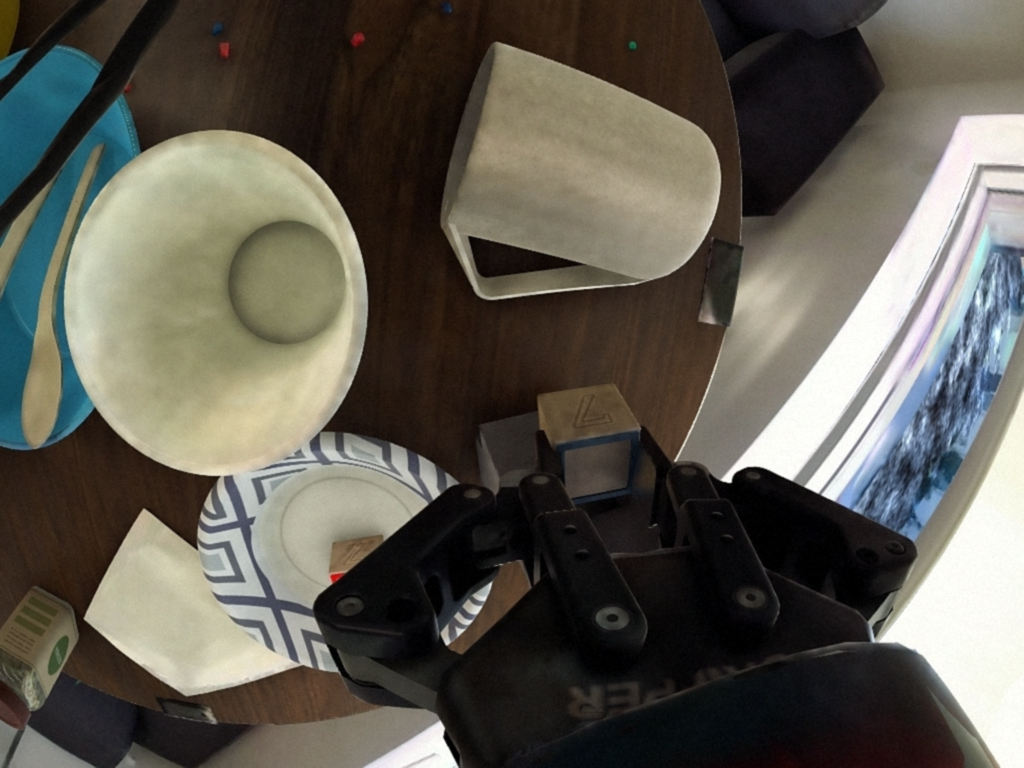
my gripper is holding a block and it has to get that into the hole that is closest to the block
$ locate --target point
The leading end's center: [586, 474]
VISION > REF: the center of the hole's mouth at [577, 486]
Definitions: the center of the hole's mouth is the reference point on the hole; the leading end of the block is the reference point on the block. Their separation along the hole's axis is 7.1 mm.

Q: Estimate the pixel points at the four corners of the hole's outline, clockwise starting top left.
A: [525, 470], [598, 451], [633, 502], [552, 528]

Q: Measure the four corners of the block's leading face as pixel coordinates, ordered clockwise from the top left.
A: [540, 456], [611, 444], [636, 494], [556, 509]

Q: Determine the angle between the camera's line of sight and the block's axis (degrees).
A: 47 degrees

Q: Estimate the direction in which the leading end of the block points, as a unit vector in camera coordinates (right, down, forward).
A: [0.08, 0.85, 0.52]

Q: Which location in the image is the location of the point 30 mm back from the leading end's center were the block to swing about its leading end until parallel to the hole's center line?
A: [587, 411]

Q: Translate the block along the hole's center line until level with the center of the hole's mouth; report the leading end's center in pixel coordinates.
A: [585, 487]

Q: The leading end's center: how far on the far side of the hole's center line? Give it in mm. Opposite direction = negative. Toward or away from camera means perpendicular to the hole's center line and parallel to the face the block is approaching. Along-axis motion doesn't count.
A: 0

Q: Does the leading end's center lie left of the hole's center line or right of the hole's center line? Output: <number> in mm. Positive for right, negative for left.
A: 3

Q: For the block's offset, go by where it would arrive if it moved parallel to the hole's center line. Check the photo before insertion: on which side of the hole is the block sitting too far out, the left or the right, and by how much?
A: The right, 3 mm

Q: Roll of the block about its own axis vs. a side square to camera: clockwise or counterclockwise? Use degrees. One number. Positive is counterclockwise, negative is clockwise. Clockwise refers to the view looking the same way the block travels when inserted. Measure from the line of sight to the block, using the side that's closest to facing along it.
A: 16

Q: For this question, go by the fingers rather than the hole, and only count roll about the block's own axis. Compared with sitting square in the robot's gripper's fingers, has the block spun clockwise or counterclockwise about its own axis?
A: counterclockwise

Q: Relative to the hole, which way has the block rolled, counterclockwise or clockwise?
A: clockwise

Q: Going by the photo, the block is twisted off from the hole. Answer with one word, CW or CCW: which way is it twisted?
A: CW
